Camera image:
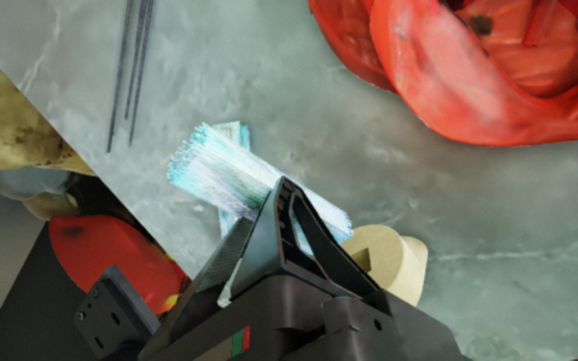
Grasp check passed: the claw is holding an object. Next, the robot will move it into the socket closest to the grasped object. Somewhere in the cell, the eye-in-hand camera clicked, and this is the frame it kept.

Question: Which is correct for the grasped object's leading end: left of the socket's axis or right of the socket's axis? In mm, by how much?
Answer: Right, 5.1 mm
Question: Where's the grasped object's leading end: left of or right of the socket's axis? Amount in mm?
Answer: Right, 5.1 mm
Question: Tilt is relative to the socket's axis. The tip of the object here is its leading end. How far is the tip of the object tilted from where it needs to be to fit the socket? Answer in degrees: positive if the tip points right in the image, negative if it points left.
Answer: +15°
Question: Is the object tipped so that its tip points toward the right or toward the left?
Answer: Its tip points toward the right.
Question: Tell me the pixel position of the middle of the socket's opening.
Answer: (349, 267)
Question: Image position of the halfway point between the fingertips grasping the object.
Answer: (274, 203)
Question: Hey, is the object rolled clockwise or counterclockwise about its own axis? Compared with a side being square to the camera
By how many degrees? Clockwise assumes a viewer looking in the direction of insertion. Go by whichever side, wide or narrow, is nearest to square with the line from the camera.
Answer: Clockwise, 36 degrees
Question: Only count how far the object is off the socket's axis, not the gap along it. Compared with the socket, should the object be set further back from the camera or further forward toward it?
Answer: Further forward
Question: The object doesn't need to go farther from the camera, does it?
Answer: No, it doesn't.
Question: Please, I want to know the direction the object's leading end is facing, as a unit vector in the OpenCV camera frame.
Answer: [0.72, 0.46, 0.52]
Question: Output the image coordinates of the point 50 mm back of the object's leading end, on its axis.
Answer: (269, 200)
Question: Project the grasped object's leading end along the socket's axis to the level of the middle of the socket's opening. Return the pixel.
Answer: (354, 260)
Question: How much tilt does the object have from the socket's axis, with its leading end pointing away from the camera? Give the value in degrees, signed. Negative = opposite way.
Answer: 12
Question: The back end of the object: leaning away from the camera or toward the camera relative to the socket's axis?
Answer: Toward
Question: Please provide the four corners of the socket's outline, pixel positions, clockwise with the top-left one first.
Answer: (329, 265), (368, 246), (372, 270), (330, 289)
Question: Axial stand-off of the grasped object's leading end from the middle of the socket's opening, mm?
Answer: 19.8 mm
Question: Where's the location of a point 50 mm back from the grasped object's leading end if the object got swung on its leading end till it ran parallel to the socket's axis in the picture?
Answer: (281, 174)
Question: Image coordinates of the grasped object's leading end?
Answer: (335, 237)
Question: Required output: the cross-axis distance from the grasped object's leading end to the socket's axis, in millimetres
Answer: 5.7 mm
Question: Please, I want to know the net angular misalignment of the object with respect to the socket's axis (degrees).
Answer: 19 degrees
